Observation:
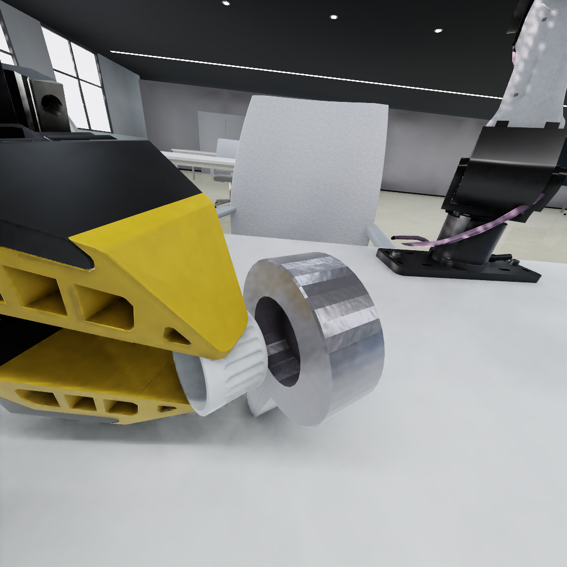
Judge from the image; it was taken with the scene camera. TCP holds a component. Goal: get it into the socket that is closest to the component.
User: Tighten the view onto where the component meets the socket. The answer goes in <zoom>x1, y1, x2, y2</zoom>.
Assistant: <zoom>160, 250, 350, 440</zoom>
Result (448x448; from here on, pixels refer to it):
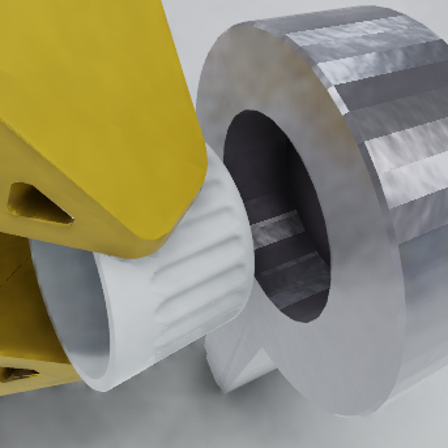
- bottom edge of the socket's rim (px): (302, 323)
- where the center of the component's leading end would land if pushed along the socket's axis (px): (244, 205)
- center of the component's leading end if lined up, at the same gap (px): (220, 230)
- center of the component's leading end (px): (199, 220)
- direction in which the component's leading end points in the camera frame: [0.75, -0.17, 0.64]
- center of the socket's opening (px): (268, 214)
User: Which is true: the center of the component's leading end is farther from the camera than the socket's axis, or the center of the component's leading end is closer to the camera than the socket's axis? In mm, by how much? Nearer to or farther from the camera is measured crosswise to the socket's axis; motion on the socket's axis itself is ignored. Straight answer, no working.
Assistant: farther, 8.0 mm
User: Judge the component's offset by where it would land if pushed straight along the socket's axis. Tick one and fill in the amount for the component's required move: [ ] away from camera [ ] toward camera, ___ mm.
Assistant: Toward camera, 8.0 mm
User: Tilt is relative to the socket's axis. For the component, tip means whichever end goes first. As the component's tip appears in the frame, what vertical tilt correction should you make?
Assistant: Tip tilted down
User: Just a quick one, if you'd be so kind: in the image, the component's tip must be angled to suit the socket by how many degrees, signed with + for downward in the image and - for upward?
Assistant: +3°
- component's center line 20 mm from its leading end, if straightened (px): (57, 266)
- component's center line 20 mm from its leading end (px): (64, 272)
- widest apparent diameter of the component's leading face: 199 px
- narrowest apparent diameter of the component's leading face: 93 px
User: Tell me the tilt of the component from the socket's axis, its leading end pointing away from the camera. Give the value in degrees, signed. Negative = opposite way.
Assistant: +10
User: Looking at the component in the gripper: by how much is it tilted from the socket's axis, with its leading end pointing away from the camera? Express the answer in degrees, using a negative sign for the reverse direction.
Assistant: +10
